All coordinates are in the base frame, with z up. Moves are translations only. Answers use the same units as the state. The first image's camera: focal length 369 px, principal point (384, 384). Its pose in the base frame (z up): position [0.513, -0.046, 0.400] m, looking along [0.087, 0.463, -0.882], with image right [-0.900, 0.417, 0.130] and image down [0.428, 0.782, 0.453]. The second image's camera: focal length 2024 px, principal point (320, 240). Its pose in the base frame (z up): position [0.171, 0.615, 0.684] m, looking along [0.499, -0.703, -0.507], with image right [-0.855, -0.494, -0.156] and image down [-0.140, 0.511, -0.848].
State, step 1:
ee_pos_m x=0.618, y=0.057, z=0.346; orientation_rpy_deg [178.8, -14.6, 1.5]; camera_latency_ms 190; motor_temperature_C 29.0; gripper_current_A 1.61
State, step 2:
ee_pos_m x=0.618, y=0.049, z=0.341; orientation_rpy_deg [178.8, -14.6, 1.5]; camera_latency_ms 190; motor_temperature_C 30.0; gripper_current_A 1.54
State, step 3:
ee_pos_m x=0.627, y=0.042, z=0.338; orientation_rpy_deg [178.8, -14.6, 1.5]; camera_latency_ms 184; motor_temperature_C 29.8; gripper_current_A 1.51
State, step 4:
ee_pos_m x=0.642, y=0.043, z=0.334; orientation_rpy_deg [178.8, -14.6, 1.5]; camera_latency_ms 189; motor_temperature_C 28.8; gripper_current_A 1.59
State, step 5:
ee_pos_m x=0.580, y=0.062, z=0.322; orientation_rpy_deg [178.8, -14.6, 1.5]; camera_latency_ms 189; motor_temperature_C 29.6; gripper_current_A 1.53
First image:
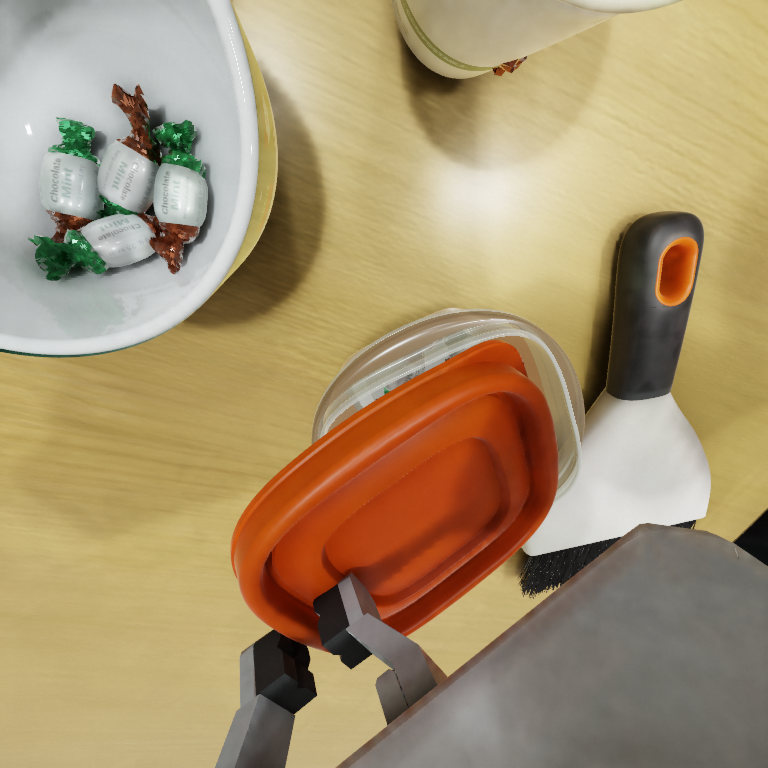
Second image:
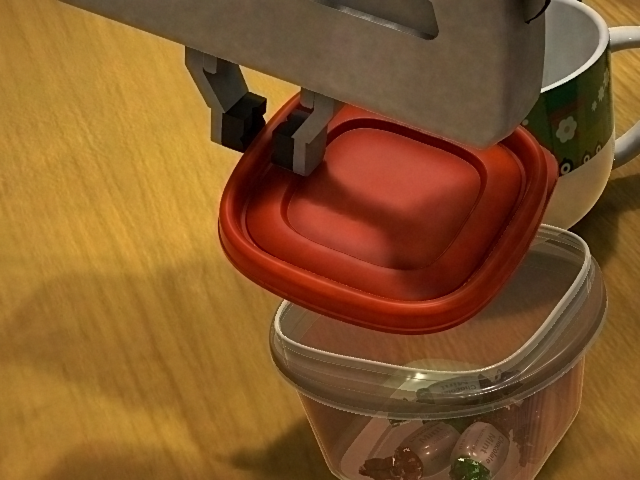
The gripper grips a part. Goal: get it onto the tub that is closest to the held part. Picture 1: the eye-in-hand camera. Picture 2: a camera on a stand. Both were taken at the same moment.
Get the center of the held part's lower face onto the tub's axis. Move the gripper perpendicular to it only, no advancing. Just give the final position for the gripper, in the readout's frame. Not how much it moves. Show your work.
Now at x=0.580, y=0.062, z=0.322
Move by x=-0.021, y=0.012, z=0.000
x: 0.580 - 0.021 = 0.559
y: 0.062 + 0.012 = 0.074
z: 0.322 + 0.000 = 0.322
Answer: x=0.559, y=0.074, z=0.322
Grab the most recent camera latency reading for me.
189 ms
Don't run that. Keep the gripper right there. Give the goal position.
x=0.580, y=0.062, z=0.322
